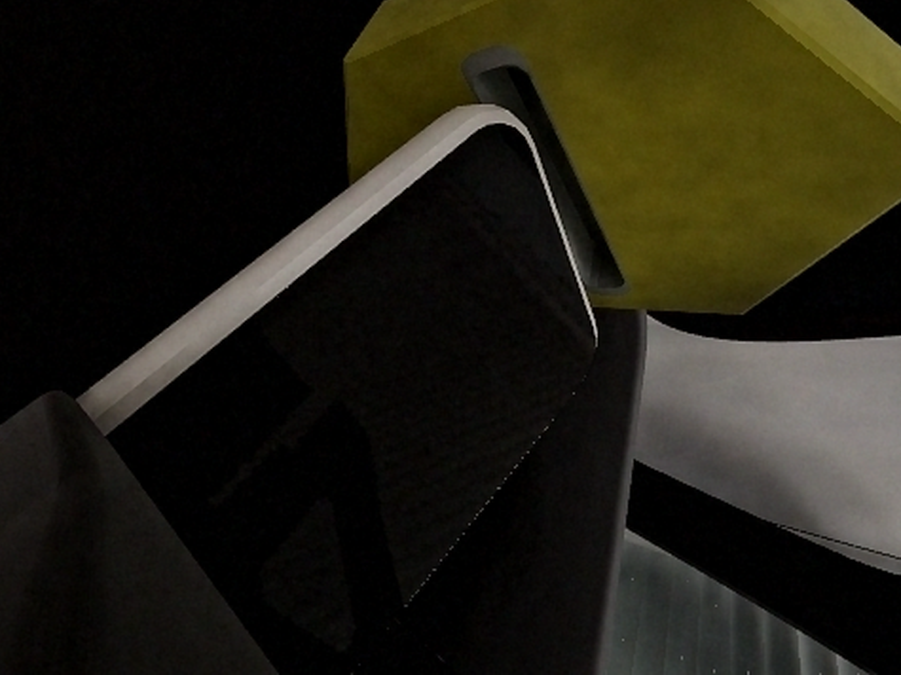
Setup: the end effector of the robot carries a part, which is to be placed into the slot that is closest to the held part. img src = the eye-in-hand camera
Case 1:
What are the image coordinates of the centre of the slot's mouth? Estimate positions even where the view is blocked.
(561, 201)

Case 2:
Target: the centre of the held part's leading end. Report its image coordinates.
(554, 235)

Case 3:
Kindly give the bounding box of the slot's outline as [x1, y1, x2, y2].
[479, 65, 622, 287]

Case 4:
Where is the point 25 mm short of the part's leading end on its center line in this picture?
(483, 308)

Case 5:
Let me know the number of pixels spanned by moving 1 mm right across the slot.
4.4

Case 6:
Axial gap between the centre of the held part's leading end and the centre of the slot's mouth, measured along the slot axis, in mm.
10.7 mm

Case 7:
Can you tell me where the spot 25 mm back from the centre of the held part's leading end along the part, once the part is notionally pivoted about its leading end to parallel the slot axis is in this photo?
(532, 335)

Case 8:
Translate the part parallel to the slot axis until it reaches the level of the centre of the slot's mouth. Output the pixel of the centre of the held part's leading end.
(561, 200)

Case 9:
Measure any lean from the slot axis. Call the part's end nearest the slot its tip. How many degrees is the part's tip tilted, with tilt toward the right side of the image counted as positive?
25°

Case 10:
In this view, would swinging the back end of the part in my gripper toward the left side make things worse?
Yes
